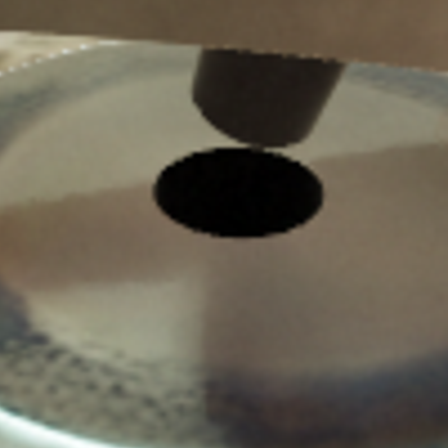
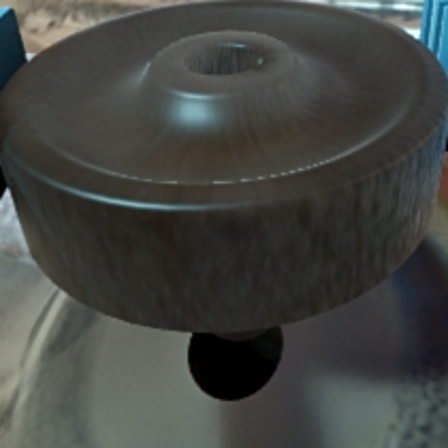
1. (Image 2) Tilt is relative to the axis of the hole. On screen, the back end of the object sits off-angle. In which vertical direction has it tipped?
Up
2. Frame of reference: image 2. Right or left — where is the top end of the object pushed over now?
It is pushed over to the right.
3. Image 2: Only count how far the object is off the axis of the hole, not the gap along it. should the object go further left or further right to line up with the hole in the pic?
further left
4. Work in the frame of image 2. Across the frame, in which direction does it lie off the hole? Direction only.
right
